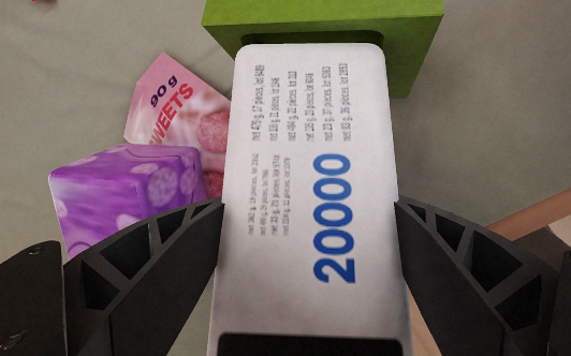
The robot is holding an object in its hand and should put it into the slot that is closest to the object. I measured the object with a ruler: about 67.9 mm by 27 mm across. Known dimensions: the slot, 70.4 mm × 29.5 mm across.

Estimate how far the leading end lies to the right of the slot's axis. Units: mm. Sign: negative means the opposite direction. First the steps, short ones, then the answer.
Leading end at [309, 51], slot at [311, 48]
Gap along the axis ≈ 4.2 mm
Pushed straight in, it lands at [310, 44]
Its miss has a component of 1.5 px left
Scale that way ≈ 2.02 px/mm
Offset = 1.5 / 2.02 = 0.7 mm
Answer: -0.7

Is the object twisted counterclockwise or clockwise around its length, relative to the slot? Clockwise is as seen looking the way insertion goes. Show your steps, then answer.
Across its leading end, its midline runs from [247, 52] to [372, 50]
Matched to the slot, that would run from [250, 57] to [374, 45]
So it's rolled about 10° clockwise
Answer: Clockwise

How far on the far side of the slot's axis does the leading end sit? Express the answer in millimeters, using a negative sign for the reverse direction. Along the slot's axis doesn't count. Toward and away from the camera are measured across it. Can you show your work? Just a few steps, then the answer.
Leading end at [309, 51], slot at [311, 48]
Gap along the axis ≈ 4.2 mm
Pushed straight in, it lands at [310, 44]
Its miss has a component of 4.0 px to the near side
Scale that way ≈ 1.02 px/mm
Offset = 4.0 / 1.02 = 3.9 mm
Answer: -3.9

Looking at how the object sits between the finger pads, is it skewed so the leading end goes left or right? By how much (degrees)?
0 deg

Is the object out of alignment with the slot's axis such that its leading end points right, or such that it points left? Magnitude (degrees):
Left, 5 deg

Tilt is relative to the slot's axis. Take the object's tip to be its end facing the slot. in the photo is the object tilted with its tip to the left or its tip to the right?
left

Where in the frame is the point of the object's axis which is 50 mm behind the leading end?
[309, 156]

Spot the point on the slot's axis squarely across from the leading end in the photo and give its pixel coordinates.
[310, 55]

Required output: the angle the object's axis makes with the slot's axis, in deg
5 deg

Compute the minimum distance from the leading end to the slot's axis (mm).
4.0 mm
